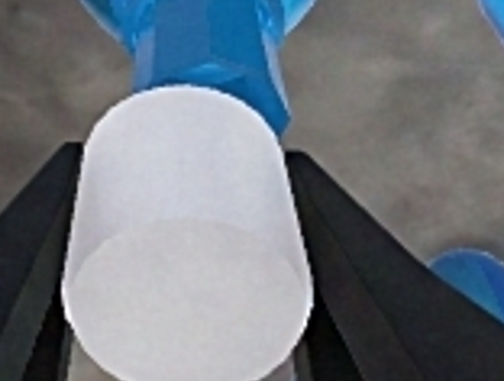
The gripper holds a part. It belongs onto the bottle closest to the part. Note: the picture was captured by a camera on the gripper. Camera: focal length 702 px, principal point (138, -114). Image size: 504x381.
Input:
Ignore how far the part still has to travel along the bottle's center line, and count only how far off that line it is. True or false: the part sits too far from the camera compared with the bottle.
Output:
True
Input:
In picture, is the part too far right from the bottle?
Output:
No
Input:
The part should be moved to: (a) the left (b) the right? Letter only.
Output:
b
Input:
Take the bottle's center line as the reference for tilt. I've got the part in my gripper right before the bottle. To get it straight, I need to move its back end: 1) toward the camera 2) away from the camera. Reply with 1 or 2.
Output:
2
